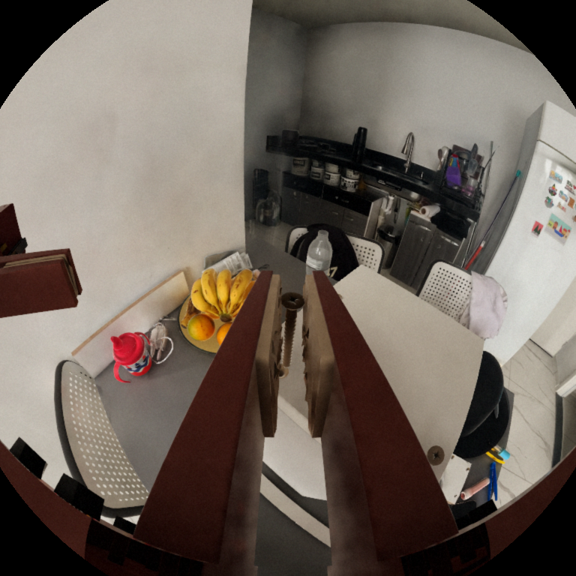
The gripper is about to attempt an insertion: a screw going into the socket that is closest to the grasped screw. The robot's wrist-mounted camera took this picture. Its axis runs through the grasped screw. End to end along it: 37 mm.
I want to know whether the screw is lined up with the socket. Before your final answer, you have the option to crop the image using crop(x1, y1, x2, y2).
crop(240, 310, 340, 410)
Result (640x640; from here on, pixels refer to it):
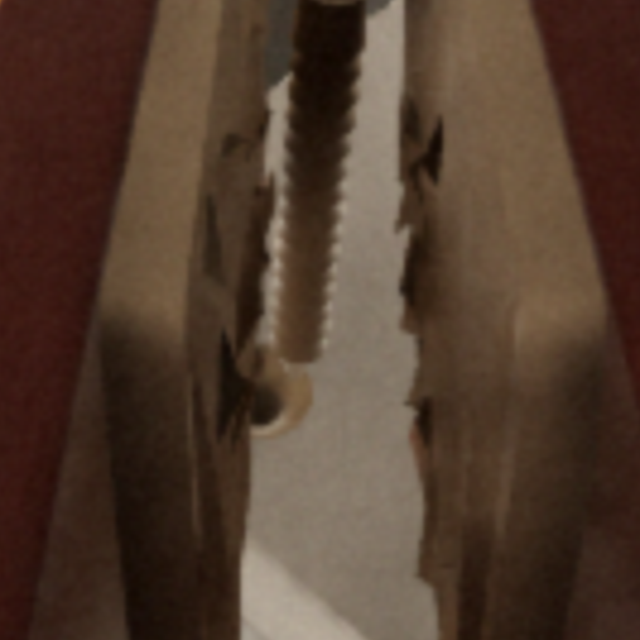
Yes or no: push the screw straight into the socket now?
No. Swing the screw's top 4° to the near side, pivoting on its leading end. Move the screw 2.3 mm left and 4.7 mm to the far side. Then push it straight in.
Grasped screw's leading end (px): x=293, y=384
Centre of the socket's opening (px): x=257, y=391
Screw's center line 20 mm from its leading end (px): x=314, y=177
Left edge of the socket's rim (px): x=210, y=386
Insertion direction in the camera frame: [-0.07, 0.75, 0.65]
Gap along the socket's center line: 9.9 mm
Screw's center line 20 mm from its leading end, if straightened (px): x=316, y=199
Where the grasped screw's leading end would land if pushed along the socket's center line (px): x=284, y=452
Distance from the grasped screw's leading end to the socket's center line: 5.2 mm
